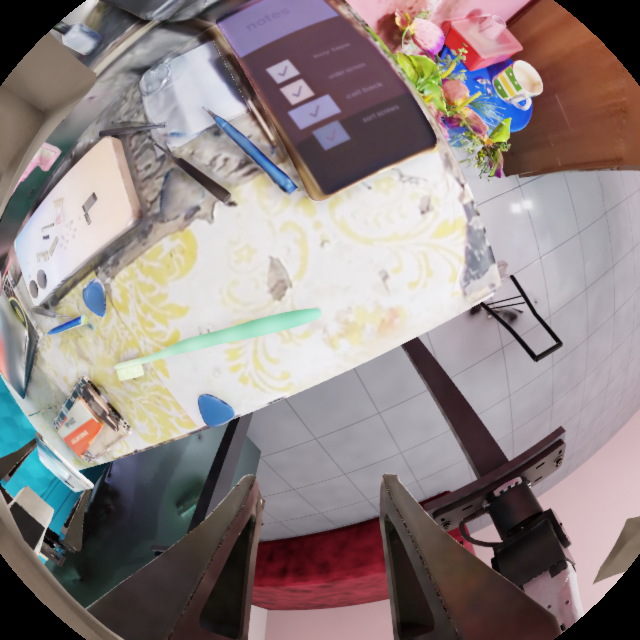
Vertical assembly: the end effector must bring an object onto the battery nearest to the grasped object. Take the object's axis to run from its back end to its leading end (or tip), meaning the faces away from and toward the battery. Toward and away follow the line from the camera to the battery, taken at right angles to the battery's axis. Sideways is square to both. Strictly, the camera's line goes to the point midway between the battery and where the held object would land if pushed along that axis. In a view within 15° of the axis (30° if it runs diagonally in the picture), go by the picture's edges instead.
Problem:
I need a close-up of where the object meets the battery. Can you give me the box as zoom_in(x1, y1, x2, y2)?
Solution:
zoom_in(0, 380, 180, 560)
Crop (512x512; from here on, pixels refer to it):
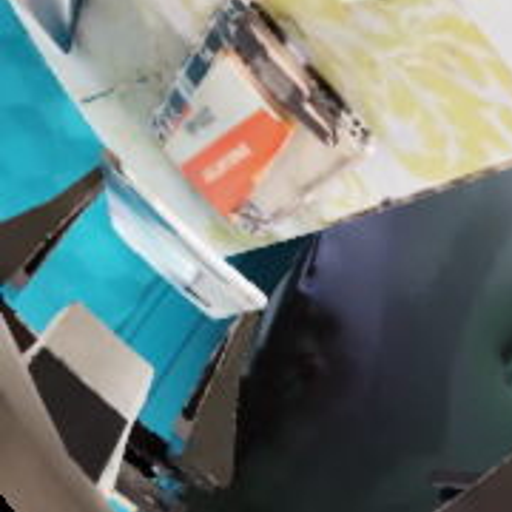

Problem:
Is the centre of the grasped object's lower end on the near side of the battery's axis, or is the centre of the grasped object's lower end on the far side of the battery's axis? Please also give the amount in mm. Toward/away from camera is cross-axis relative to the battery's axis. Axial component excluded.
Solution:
Hard to tell from this view: probably between 31 mm to the far side and 45 mm to the far side. A closer look or another angle would help.

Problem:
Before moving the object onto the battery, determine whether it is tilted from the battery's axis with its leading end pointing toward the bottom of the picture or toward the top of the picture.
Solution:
Up

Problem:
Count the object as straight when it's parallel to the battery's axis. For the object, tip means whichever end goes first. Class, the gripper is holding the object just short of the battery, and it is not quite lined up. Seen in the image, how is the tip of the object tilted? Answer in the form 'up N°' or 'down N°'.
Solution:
up 3.6°

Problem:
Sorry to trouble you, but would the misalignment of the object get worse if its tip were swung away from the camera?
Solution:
No

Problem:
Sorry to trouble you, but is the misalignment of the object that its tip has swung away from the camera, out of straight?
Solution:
No

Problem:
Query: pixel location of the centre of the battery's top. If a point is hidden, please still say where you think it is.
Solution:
(222, 149)

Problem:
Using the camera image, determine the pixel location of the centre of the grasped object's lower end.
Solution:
(169, 248)

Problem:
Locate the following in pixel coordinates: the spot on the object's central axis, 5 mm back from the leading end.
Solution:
(164, 256)

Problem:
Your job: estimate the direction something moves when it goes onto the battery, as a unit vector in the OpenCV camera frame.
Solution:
[0.00, -0.34, 0.94]

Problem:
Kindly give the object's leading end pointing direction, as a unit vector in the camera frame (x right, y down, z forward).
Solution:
[0.08, -0.46, 0.88]

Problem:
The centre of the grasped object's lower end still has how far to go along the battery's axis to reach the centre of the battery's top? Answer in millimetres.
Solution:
43 mm

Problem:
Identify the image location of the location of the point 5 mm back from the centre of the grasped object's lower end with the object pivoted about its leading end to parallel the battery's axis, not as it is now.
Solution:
(163, 255)

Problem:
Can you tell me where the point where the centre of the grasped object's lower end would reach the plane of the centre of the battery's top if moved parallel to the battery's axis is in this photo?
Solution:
(220, 186)
